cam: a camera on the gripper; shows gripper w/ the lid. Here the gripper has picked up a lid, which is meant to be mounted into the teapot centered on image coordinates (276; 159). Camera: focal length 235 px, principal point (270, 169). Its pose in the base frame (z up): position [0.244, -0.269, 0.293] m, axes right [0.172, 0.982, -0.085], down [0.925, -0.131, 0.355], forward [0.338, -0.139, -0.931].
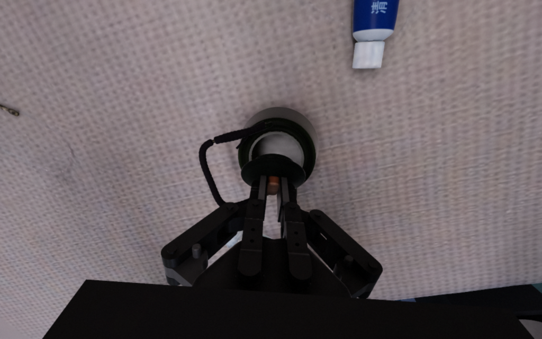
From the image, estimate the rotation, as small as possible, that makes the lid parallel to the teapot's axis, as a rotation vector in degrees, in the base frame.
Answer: [-6, -37, 0]
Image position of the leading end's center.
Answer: (273, 166)
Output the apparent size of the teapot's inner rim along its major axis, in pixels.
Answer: 51
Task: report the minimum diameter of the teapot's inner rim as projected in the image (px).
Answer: 48
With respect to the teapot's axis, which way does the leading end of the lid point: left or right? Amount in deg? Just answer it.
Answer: 7° left
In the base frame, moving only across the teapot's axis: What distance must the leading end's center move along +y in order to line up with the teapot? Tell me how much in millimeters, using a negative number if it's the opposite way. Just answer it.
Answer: 1.0
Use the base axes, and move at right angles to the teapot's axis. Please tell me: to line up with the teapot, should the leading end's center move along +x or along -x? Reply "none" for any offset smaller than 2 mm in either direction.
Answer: none
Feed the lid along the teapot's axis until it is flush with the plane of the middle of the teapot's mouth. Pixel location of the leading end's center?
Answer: (275, 159)
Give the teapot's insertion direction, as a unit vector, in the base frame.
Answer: [0.00, 0.00, -1.00]
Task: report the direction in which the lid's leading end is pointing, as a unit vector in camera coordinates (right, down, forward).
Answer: [0.06, -0.85, 0.53]
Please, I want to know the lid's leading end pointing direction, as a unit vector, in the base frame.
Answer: [-0.59, 0.09, -0.80]
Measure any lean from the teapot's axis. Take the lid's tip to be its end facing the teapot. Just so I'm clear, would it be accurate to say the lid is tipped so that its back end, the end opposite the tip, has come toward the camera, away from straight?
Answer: No
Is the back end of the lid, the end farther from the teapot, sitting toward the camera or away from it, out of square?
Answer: Away from it
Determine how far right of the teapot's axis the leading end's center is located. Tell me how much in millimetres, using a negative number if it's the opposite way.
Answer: -1.0
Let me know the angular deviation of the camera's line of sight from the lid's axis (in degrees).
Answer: 57
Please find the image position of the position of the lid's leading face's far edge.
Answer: (269, 176)
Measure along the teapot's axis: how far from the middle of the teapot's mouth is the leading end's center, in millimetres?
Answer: Can't tell exactly from this far: probably 16 to 42 mm. A closer look would settle it.
